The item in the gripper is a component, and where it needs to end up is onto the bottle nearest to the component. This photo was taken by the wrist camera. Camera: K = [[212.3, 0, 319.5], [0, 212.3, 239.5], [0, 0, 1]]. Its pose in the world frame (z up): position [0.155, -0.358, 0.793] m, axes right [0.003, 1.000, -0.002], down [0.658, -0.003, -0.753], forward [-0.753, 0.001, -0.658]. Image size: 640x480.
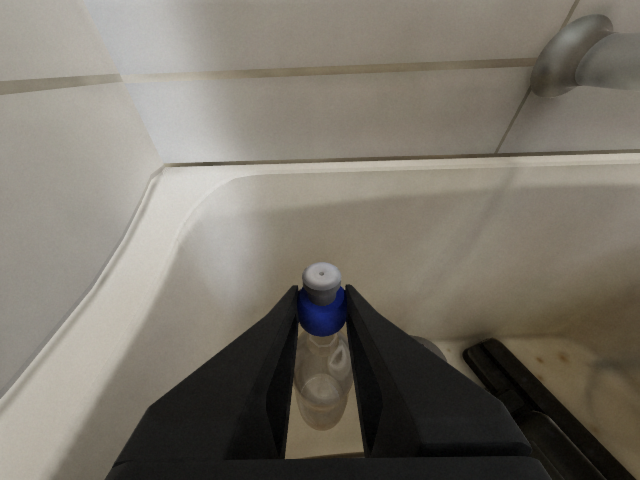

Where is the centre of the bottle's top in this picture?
(322, 332)
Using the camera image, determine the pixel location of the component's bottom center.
(322, 313)
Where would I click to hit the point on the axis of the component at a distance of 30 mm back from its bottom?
(321, 273)
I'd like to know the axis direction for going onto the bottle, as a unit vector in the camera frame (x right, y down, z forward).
[0.00, 0.75, 0.66]
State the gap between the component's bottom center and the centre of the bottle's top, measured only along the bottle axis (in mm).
42.3 mm
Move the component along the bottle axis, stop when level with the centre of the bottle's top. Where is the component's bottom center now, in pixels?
(321, 346)
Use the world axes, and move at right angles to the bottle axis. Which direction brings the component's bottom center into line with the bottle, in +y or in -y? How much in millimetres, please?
+y, 0.8 mm
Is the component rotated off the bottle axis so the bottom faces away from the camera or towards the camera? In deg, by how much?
towards, 6 degrees
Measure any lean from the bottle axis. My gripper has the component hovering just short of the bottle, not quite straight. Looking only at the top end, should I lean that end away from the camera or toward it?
Toward the camera.
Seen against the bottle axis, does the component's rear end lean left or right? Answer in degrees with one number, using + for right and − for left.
-1
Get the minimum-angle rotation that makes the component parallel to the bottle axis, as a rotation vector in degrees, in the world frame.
[-1, 6, 0]
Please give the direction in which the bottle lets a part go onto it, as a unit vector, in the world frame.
[0.00, 0.00, -1.00]
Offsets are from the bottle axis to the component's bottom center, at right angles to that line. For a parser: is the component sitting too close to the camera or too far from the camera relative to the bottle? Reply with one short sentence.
It is too close to the camera.
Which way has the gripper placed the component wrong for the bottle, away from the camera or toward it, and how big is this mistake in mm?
Toward the camera, 9.6 mm.
